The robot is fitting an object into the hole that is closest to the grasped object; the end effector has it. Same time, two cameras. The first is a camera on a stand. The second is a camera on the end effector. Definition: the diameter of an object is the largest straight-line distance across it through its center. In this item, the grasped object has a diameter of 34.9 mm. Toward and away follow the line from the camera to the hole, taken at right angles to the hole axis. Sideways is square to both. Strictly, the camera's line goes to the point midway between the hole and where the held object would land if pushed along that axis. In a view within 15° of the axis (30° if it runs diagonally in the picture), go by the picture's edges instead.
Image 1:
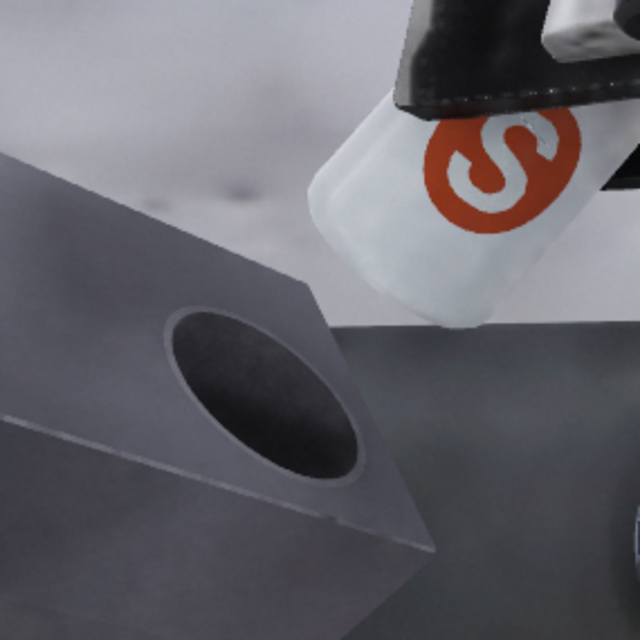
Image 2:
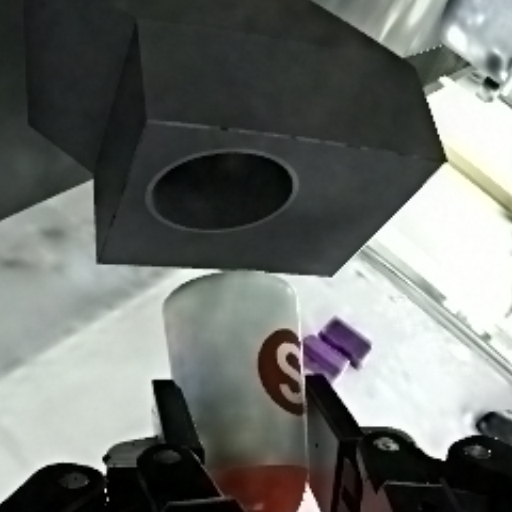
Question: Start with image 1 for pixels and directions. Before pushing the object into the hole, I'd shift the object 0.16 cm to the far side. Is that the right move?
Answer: Not yet. That move goes the wrong way. Move the object 0.16 cm to the near side. Then slide it straight in.
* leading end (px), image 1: (388,261)
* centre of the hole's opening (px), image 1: (266,391)
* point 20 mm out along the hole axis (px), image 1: (340,307)
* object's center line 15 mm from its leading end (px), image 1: (453,186)
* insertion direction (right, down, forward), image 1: [-0.50, 0.66, 0.56]
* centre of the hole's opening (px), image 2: (222,194)
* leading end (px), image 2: (228,295)
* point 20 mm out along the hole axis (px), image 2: (231,258)
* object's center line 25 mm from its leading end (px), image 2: (239,389)
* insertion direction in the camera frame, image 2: [-0.04, -0.94, 0.33]
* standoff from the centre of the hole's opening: 3.02 cm
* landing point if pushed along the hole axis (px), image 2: (216,195)
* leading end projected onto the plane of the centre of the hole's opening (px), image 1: (272,391)
